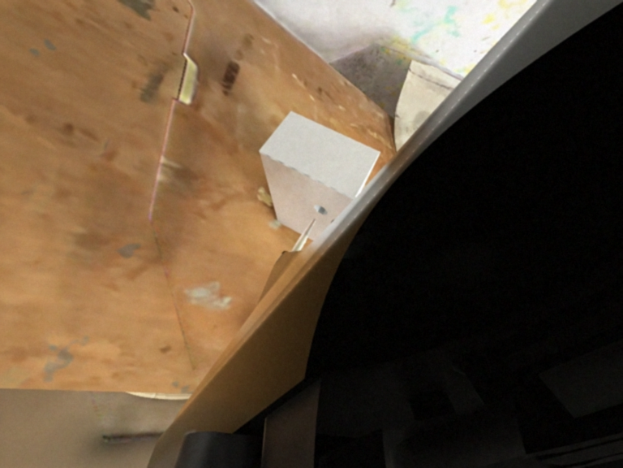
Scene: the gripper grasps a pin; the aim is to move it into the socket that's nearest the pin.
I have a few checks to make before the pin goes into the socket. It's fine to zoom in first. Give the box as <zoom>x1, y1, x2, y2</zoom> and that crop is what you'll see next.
<zoom>260, 180, 360, 280</zoom>
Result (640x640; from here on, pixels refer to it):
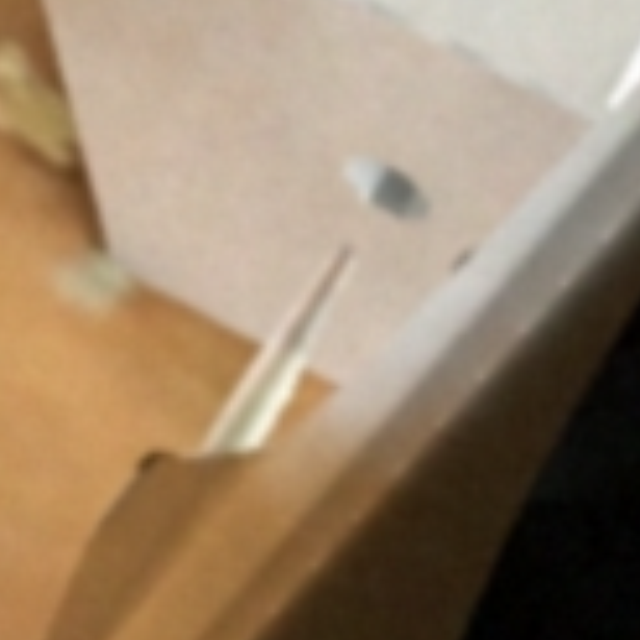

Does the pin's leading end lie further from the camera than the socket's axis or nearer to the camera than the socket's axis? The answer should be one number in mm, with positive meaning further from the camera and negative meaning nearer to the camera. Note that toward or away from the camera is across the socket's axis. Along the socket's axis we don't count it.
-1.6

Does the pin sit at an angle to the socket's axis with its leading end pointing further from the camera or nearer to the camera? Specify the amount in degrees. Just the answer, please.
further, 3 degrees

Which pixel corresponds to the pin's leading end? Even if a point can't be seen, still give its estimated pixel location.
(350, 245)

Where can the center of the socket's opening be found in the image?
(387, 189)

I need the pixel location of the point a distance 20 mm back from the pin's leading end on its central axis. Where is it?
(243, 424)

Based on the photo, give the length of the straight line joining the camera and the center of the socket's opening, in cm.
13.2 cm

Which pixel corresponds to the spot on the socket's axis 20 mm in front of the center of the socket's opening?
(283, 362)

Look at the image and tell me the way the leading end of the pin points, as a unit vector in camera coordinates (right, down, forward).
[0.47, -0.81, 0.36]

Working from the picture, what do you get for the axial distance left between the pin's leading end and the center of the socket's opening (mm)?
7.4 mm

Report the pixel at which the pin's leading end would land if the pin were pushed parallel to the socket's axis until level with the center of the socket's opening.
(388, 182)

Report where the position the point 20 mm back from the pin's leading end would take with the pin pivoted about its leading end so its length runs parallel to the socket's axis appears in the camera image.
(241, 426)
